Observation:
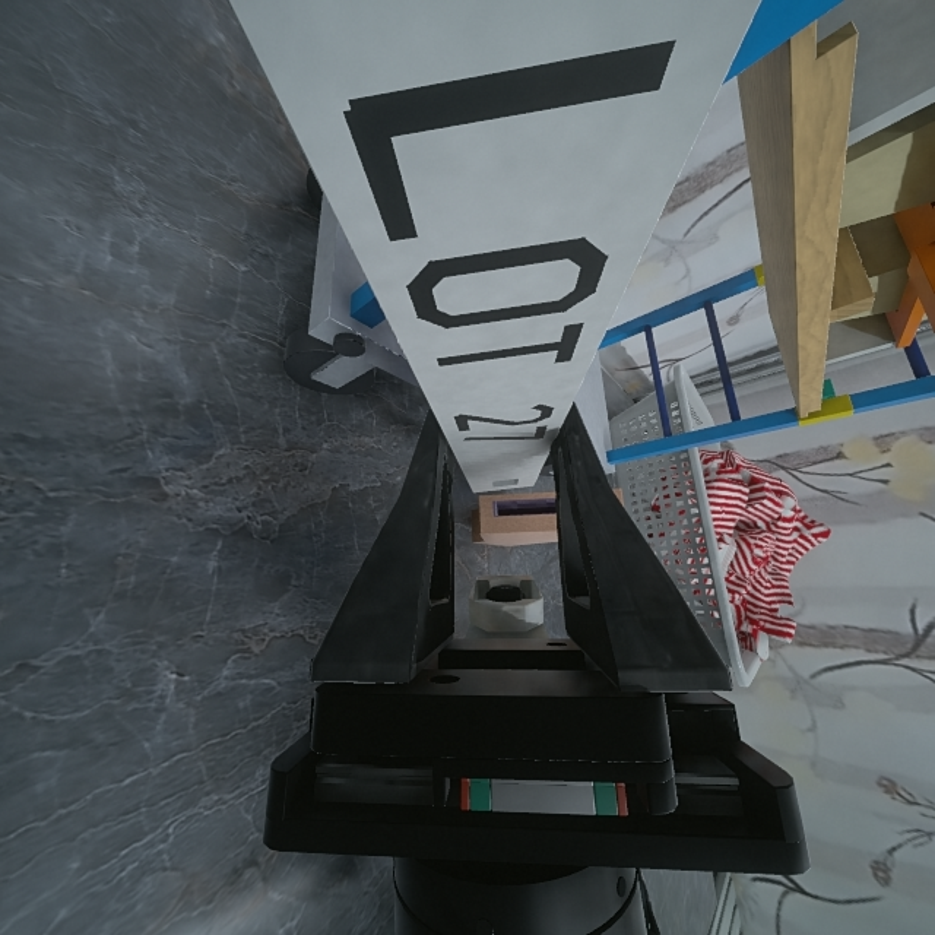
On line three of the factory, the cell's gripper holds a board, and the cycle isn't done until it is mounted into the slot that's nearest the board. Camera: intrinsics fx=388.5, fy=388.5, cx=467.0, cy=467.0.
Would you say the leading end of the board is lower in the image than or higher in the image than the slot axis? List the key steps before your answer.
Leading end at [502, 485], slot at [528, 507]
Gap along the axis ≈ 10.5 mm
Pushed straight in, it lands at [503, 489]
Its miss has a component of 18.3 px toward the top of the picture
Scale that way ≈ 1.69 px/mm
Offset = 18.3 / 1.69 = 10.8 mm
Final answer: higher

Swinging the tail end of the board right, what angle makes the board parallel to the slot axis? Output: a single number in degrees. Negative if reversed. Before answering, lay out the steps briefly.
Leading end at [502, 485]
50 mm back along its center line: [502, 466]
If it were straight, that would be at [500, 457]
The difference has a component of 2.2 px right
At about 2.29 px/mm, that's 2.2 / 2.29 = 1.0 mm
Its tail end leans asin(1.0 / 50) = 1° that way, so its leading end points left
Final answer: -1

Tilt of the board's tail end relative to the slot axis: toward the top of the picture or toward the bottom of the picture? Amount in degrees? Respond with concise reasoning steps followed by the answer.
Leading end at [502, 485]
50 mm back along its center line: [502, 466]
If it were straight, that would be at [500, 457]
The difference has a component of 8.7 px toward the bottom of the picture
At about 2.18 px/mm, that's 8.7 / 2.18 = 4.0 mm
Its tail end leans asin(4.0 / 50) = 5° that way, so its leading end points toward the top of the picture
Final answer: 5 degrees down

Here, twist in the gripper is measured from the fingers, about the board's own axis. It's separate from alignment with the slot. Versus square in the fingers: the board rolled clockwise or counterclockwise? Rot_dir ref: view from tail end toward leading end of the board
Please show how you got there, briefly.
Across its leading end, its midline runs from [472, 488] to [533, 481]
Square in the fingers, that would run from [472, 486] to [533, 484]
So it's rolled about 5° counterclockwise
Final answer: counterclockwise
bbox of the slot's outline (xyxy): [495, 498, 562, 516]
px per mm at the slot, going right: 1.8
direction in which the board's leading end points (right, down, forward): [0.09, 0.21, 0.97]
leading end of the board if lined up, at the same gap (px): [529, 503]
